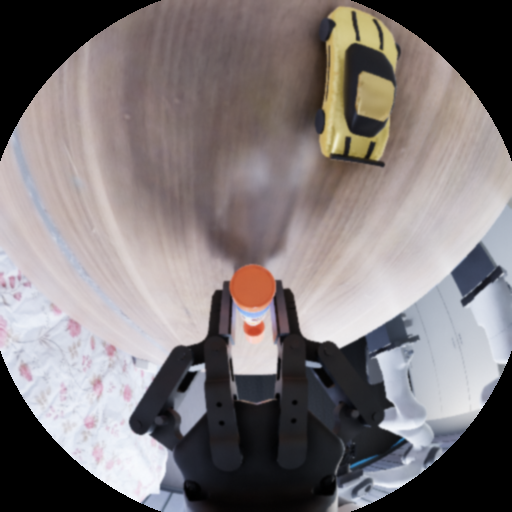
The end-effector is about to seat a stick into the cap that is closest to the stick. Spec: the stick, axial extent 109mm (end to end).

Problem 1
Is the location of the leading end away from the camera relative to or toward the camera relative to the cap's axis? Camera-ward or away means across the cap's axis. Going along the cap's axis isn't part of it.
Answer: Away

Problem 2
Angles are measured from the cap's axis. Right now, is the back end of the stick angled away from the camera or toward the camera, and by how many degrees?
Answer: Toward the camera, 14.3 degrees

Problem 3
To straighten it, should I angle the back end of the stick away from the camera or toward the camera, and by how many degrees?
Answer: Away from the camera, 14.3 degrees
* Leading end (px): (253, 316)
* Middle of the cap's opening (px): (253, 326)
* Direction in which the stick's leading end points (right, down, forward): [-0.01, 0.45, 0.90]

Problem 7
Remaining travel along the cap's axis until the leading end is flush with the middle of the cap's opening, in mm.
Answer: Unclear at this size: probably 3 to 27 mm. A closer look would help.
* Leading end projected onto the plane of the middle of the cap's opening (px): (253, 323)
